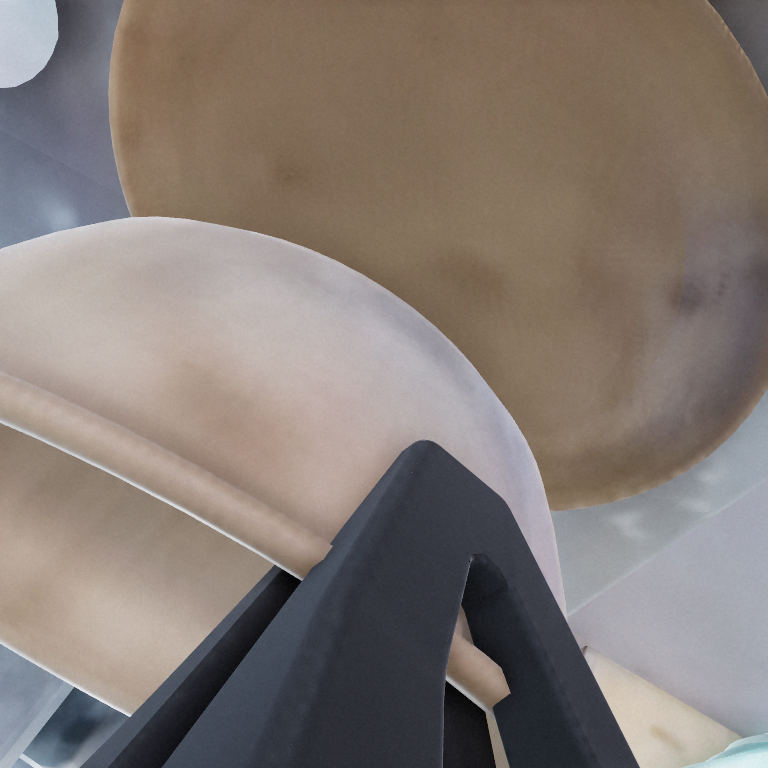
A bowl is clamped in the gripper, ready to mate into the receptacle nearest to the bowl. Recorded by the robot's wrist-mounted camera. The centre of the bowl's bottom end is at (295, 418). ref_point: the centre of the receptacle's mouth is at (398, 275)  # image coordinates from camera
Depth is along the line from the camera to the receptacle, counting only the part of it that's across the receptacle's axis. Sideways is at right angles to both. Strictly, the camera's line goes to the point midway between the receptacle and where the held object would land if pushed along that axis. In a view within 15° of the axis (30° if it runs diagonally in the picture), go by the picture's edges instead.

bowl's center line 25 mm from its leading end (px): (238, 512)
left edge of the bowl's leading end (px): (91, 288)
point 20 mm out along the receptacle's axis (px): (350, 336)
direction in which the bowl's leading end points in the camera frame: [0.37, -0.71, 0.61]
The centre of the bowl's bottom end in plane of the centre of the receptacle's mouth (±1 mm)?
no
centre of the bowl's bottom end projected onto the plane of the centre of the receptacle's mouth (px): (337, 364)
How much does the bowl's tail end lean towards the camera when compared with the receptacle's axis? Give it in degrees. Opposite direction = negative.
-1
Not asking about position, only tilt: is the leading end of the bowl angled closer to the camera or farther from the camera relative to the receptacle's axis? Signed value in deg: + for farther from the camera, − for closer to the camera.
-1
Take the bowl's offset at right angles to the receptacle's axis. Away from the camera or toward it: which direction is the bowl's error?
Away from the camera.
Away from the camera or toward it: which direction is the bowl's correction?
Toward the camera.
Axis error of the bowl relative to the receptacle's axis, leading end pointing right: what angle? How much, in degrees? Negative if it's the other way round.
-5
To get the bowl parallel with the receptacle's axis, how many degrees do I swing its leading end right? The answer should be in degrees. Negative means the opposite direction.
+5
